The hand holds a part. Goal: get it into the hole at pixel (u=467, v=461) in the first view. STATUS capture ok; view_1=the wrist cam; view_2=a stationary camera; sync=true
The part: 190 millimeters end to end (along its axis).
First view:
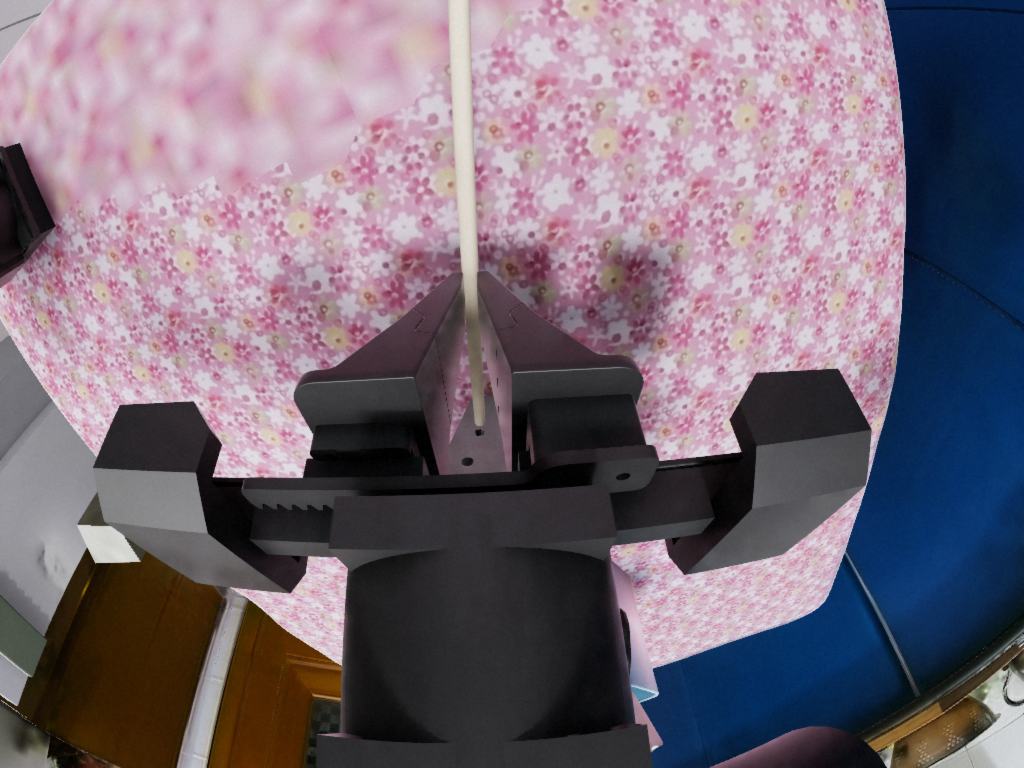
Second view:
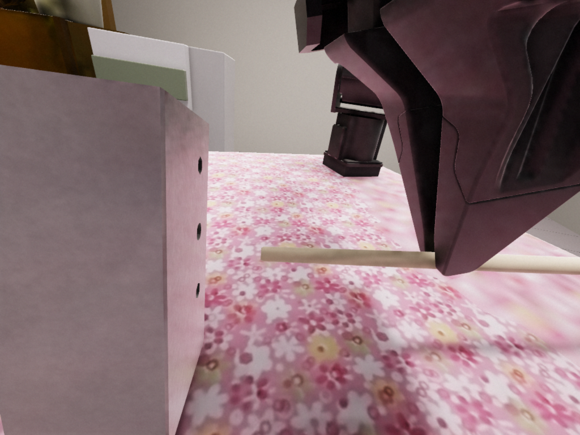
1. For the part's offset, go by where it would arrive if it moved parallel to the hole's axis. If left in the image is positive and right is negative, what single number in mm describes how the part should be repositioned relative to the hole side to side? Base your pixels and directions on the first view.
+7.2 mm

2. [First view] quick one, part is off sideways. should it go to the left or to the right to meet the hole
to the left

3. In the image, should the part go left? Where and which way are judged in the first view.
Yes

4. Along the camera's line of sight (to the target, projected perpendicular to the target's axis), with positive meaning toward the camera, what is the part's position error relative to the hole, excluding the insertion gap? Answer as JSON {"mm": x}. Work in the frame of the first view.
{"mm": -1.7}

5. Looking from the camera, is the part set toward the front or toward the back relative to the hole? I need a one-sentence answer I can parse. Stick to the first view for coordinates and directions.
It is set toward the back.

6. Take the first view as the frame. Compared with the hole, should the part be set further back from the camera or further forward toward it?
Further forward
